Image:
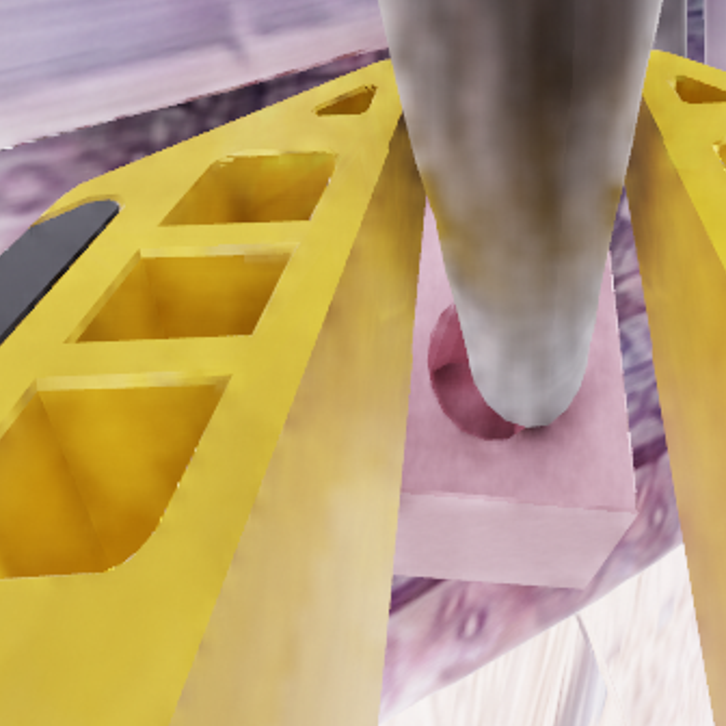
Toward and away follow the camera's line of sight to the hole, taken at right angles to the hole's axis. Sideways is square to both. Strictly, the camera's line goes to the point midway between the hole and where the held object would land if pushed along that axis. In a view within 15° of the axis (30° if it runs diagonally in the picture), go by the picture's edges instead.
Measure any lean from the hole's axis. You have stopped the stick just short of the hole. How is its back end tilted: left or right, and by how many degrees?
Left, 6.1°
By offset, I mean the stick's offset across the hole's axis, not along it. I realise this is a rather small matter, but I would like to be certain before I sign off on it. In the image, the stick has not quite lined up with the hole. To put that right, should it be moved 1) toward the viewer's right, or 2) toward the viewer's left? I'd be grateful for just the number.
2
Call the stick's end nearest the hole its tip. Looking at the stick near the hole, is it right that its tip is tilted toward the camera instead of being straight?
No
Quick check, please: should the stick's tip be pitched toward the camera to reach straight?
Yes
